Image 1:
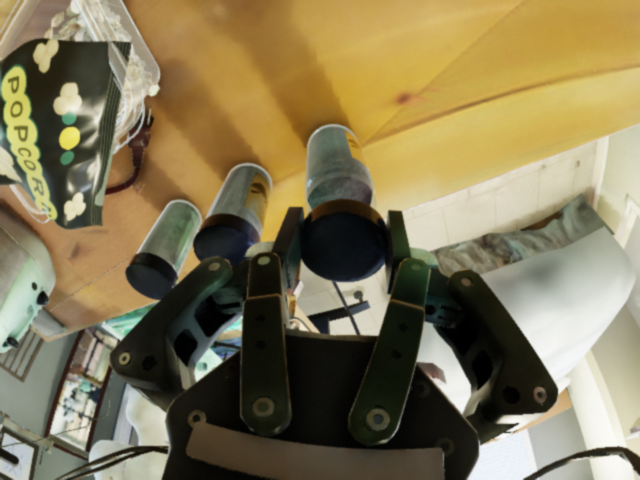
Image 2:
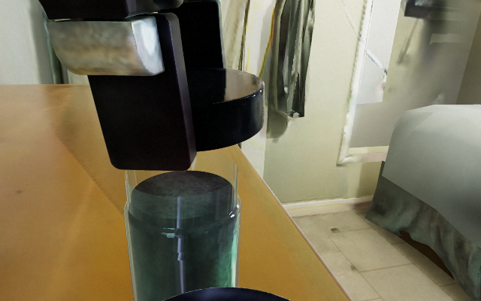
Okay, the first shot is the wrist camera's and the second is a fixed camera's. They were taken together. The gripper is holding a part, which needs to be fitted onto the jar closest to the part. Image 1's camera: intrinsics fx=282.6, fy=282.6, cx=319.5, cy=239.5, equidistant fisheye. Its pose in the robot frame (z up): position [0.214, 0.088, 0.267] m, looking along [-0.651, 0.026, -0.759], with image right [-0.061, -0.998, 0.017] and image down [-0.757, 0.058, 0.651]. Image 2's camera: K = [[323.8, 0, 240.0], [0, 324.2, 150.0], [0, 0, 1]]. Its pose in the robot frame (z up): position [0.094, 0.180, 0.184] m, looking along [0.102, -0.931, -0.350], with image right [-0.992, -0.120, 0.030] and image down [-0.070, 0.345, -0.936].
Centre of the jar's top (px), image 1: (340,199)
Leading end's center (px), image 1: (344,235)
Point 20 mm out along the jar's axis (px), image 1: (343,220)
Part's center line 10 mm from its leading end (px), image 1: (343,248)
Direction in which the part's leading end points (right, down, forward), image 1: [0.10, -0.63, 0.77]
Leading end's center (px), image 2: (196,121)
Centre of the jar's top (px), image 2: (183,191)
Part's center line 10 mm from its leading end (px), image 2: (194,92)
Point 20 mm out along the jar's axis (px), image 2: (181,138)
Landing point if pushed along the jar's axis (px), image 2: (198,192)
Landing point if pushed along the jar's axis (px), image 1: (340,207)
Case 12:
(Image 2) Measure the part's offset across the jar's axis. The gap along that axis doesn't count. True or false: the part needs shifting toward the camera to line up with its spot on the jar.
False
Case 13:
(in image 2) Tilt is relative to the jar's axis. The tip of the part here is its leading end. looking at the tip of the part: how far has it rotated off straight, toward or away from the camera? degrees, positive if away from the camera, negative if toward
+6°
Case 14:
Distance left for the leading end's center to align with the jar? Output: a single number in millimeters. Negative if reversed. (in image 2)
5
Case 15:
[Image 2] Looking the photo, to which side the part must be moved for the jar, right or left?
Left
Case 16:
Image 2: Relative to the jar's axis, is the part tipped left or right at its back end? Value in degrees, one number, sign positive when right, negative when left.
-4
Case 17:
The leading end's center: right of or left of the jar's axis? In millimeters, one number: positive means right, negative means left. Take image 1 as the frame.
-1
